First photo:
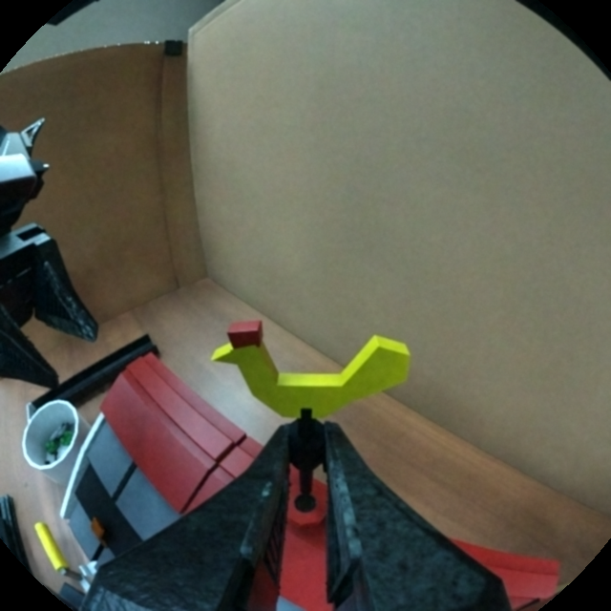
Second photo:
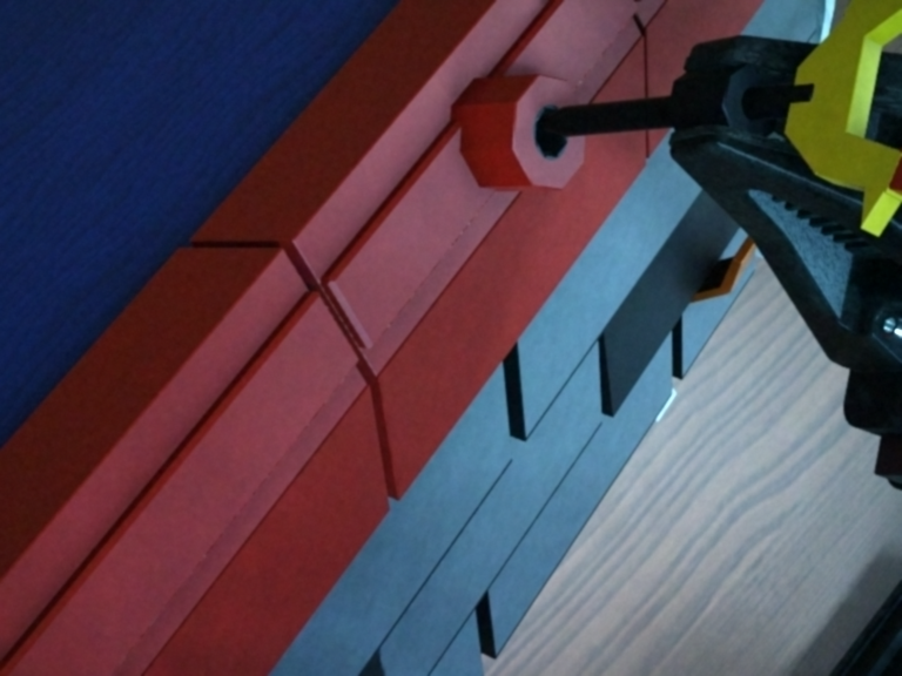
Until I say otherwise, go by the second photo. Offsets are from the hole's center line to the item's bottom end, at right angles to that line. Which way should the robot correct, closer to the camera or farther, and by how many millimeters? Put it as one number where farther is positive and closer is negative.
+4.1 mm
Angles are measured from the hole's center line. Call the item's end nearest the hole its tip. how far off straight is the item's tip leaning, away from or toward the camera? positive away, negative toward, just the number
+8°
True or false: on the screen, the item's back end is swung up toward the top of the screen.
True
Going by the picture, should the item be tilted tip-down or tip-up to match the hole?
tip-up
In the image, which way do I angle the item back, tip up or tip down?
Tip up
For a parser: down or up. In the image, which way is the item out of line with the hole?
up
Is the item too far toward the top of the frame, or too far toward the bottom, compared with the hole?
Too far toward the top
